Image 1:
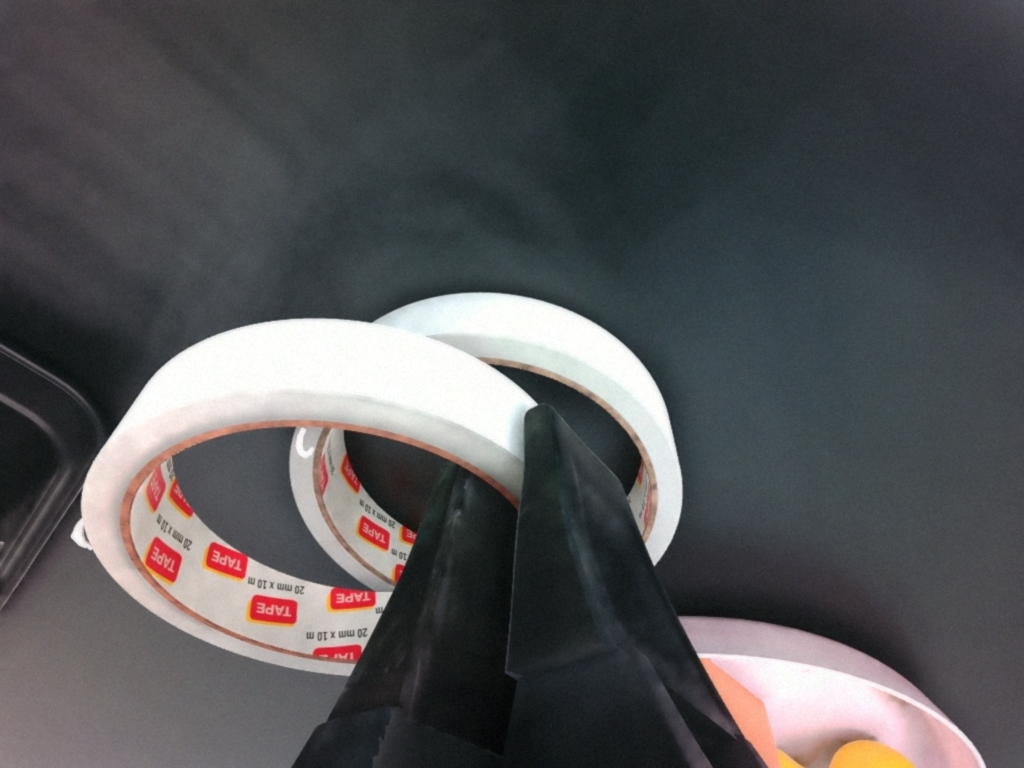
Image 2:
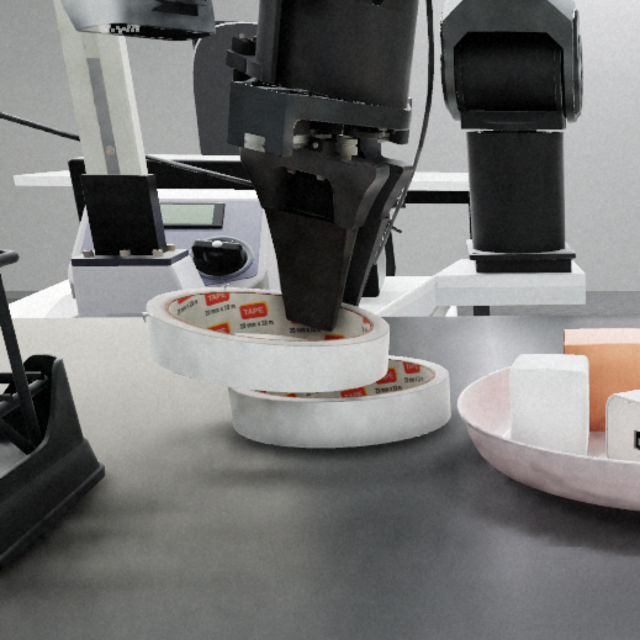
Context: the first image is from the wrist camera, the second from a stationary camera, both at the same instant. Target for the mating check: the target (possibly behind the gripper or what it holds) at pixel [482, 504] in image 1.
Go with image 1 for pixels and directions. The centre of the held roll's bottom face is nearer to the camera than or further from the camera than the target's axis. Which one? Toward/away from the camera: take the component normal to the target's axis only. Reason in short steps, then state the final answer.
Image 1: leading end at [360, 495], target at [482, 504]
Image 2: leading end at [272, 358], target at [340, 375]
Let g be the gap along the axis, d the offset away from image 1's camera, and s the offset to the right in image 1
s ≈ -26.6 mm
In image 1 it looks 2.2 mm out along the axis: 0.71 g + 0.7 d + 0.09 s = 2.2
In image 2 it looks 7.9 mm out along the axis: 0.98 g - 0.2 d + 0.07 s = 7.9
Solving: g = 9.4 mm, d = -2.9 mm
Answer: nearer
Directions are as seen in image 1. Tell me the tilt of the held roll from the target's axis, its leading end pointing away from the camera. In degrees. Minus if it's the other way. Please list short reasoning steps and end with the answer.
If it were straight, the held roll would be seen about 47° from end-on
It's seen about 52° from end-on
Its tail end leans 52 - 47 = 5° further from the camera, so its leading end points nearer to the camera
Answer: -5
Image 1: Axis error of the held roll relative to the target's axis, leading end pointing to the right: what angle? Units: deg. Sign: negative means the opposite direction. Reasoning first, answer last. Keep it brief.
Leading end at [360, 495]
20 mm back along its center line: [339, 577]
If it were straight, that would be at [330, 569]
The difference has a component of 10.7 px to the right
At about 5.38 px/mm, that's 10.7 / 5.38 = 2.0 mm
Its tail end leans asin(2.0 / 20) = 6° that way, so its leading end points to the left
Answer: -6
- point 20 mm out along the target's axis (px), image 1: [470, 573]
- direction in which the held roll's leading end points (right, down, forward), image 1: [0.01, -0.65, 0.76]
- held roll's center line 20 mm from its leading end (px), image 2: [272, 309]
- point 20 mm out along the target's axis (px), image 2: [335, 327]
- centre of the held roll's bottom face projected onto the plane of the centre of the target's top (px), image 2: [275, 381]
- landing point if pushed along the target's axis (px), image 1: [371, 466]
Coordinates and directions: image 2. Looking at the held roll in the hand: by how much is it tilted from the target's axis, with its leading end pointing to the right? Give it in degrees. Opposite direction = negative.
-7
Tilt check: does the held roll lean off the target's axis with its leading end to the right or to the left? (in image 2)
left
